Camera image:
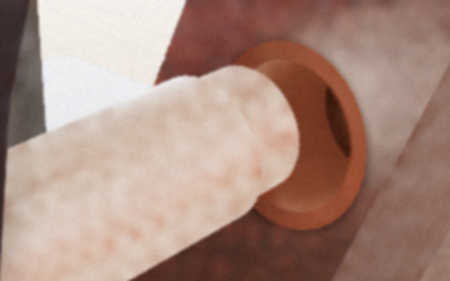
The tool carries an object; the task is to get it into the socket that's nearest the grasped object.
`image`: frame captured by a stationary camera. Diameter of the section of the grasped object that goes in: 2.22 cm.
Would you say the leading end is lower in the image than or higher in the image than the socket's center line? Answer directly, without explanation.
Higher

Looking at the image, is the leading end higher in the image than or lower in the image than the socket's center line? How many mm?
3.3 mm higher

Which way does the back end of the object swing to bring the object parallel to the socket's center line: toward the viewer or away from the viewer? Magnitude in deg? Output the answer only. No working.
7° toward

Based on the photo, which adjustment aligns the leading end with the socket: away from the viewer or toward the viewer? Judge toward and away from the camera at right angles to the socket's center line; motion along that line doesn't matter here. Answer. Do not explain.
Away

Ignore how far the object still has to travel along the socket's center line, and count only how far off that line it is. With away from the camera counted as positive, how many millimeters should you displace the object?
1.2 mm

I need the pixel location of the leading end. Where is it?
(255,124)

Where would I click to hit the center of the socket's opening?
(289,137)

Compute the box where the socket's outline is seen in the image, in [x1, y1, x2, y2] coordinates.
[231, 60, 350, 211]

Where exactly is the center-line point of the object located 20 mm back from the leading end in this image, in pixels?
(159,172)

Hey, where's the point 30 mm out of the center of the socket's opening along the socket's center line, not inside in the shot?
(156,177)

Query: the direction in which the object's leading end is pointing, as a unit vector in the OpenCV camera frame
[0.63, -0.45, 0.64]

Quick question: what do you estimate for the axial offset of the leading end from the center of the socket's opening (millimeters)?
8.2

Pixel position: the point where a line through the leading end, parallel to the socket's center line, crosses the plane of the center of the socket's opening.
(288,115)

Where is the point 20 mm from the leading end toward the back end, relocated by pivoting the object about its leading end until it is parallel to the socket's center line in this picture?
(163,150)

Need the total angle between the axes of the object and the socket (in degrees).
11
